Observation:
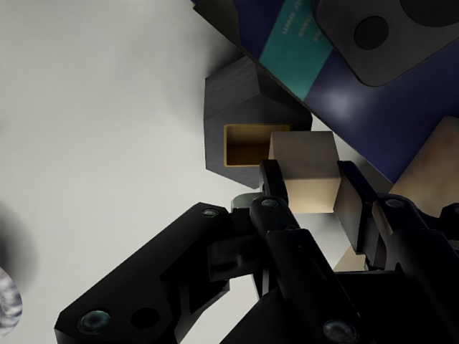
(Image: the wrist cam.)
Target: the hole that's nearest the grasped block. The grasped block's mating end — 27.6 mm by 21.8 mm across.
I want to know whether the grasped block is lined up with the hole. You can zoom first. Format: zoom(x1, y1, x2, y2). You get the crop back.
zoom(160, 0, 420, 260)
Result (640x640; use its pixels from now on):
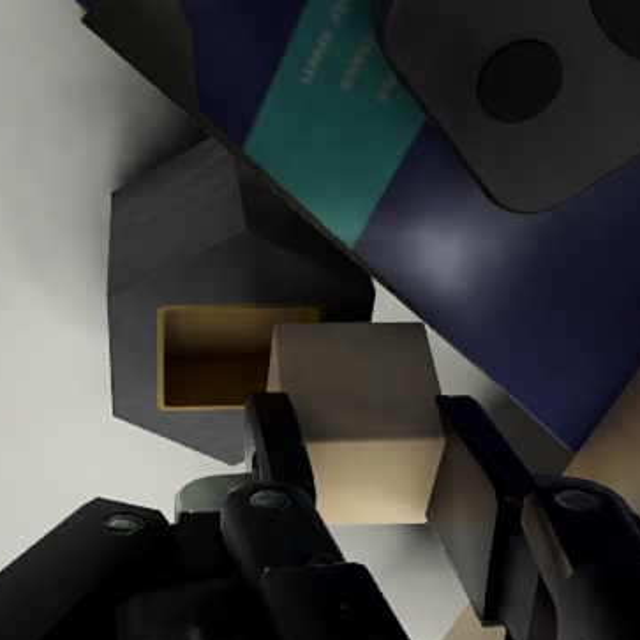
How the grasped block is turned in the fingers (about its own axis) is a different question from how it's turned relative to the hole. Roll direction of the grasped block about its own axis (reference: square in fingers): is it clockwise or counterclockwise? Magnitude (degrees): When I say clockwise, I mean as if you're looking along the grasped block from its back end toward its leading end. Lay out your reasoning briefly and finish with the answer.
Across its leading end, its midline runs from (268, 366) to (413, 364)
Square in the fingers, that would run from (268, 367) to (414, 363)
So it's rolled about 1° clockwise
=> Clockwise, 1°
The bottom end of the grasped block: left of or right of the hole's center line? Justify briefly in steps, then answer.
Leading end at (341, 365), hole at (238, 359)
Gap along the axis ≈ 5.9 mm
Pushed straight in, it lands at (336, 346)
Its miss has a component of 98.4 px right
Scale that way ≈ 5.31 px/mm
Offset = 98.4 / 5.31 = 18.5 mm
=> Right
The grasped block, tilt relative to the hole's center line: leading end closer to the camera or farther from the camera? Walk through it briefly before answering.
If it were straight, the grasped block would be seen about 38° from end-on
It's seen about 44° from end-on
Its back end leans 44 - 38 = 6° farther from the camera, so its leading end points closer to the camera
=> Closer
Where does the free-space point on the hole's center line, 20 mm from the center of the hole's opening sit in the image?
(247, 427)
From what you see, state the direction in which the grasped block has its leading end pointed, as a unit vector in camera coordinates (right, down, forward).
[-0.03, -0.72, 0.70]
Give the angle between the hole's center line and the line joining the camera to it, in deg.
37°
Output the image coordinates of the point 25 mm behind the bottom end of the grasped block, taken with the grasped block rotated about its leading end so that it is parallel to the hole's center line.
(364, 456)
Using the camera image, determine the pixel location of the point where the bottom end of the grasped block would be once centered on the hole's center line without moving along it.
(241, 377)
